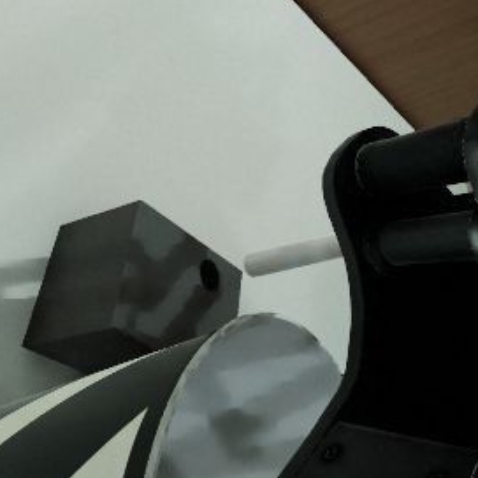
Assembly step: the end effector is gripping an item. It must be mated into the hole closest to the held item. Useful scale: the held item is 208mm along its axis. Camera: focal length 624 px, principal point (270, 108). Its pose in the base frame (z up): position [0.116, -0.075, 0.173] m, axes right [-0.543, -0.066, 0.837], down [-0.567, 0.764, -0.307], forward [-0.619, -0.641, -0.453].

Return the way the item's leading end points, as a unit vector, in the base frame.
[-0.21, -0.14, -0.97]

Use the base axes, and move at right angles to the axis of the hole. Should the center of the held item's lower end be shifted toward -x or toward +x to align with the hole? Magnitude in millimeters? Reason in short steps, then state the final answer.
Move toward the bottom of the picture ≈ -0.1 mm, along [-0.52, 0.86, 0.00]
Move away from the viewer ≈ 5.4 mm, along [-0.86, -0.52, 0.00]
x: -0.1 × -0.52 + 5.4 × -0.86 = -4.6 mm
Answer: -x, 4.6 mm

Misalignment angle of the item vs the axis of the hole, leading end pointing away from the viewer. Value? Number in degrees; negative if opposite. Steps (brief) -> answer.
If it were straight, the item would be seen about 57° from end-on
It's seen about 43° from end-on
Its tail end leans 57 - 43 = 14° toward the viewer, so its leading end points away from the viewer
Answer: 14

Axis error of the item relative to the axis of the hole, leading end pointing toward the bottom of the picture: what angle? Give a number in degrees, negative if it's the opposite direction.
0

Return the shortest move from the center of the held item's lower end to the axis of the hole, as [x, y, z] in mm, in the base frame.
[-4.6, -2.9, 0.0]

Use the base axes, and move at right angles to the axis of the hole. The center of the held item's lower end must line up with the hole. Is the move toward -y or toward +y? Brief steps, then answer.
Move toward the bottom of the picture ≈ -0.1 mm, along [-0.52, 0.86, 0.00]
Move away from the viewer ≈ 5.4 mm, along [-0.86, -0.52, 0.00]
y: -0.1 × 0.86 + 5.4 × -0.52 = -2.9 mm
Answer: -y

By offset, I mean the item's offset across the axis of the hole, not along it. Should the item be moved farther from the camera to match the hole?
Yes

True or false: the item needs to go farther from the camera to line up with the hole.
True

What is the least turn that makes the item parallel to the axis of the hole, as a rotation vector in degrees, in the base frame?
[8, -12, 0]
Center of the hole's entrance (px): (209, 275)
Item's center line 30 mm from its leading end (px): (319, 250)
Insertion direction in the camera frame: [-0.84, 0.31, 0.45]
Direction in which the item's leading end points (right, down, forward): [-0.68, 0.31, 0.66]
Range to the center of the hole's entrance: 22.6 cm
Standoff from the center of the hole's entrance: 21.4 mm
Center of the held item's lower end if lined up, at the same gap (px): (260, 263)
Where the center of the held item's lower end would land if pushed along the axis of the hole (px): (200, 277)
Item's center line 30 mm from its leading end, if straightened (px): (333, 246)
